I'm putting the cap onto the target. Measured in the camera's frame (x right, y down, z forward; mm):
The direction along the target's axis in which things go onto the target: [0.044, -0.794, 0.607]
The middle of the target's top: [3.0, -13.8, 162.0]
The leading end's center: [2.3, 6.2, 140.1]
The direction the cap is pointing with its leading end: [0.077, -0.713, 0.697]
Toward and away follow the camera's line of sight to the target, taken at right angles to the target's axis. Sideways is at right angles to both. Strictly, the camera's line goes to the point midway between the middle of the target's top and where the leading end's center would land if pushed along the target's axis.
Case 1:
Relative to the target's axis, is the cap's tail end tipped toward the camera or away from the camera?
toward
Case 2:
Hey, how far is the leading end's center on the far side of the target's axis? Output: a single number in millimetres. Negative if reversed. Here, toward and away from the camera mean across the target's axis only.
-5.3
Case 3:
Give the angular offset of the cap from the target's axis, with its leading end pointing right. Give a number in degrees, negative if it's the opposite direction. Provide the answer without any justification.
2.0
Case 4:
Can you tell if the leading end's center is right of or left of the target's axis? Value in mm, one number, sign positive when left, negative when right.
-0.4
